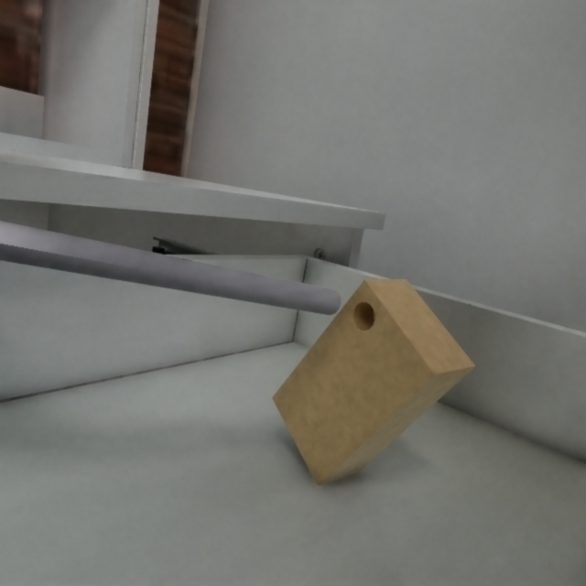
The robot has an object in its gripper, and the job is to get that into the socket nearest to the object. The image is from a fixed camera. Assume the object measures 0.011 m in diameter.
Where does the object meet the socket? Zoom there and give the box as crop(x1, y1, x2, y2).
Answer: crop(260, 240, 430, 410)
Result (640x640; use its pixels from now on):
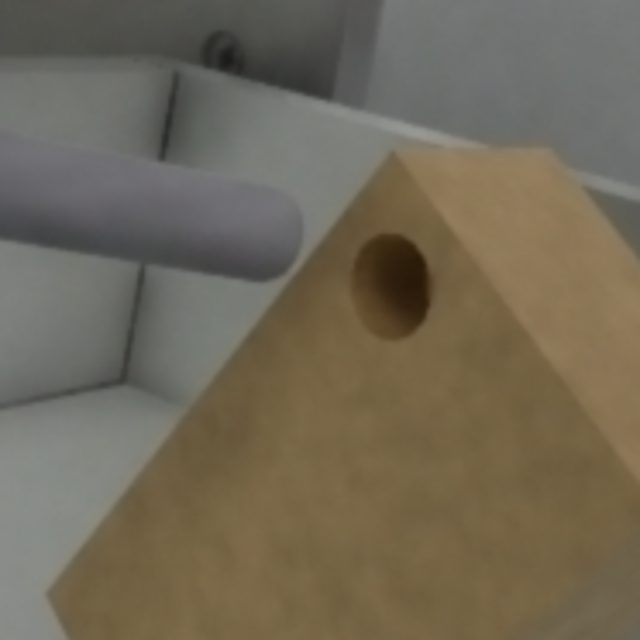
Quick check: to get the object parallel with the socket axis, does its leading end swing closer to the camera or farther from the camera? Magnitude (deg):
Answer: Farther, 5°
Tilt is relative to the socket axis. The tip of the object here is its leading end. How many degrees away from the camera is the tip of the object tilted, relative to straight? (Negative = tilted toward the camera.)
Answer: -5°
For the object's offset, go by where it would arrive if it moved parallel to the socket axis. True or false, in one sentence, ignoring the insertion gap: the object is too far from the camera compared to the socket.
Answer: True, it is too far from the camera.
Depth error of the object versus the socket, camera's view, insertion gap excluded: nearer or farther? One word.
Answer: farther
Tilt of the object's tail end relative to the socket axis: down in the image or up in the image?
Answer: Up
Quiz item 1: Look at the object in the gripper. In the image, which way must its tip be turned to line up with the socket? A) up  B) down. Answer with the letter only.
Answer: A
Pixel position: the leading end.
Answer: (278, 236)
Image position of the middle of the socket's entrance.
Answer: (390, 287)
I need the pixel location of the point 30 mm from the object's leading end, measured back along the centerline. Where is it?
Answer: (61, 196)
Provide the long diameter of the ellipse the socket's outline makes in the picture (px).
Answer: 109 px
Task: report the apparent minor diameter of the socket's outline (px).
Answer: 82 px
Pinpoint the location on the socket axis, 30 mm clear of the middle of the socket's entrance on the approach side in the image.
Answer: (199, 298)
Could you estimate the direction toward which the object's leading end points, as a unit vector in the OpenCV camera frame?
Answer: [0.80, 0.15, 0.58]
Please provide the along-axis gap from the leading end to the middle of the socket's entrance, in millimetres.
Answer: 11.2 mm
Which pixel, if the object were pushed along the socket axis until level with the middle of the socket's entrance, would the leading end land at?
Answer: (345, 234)
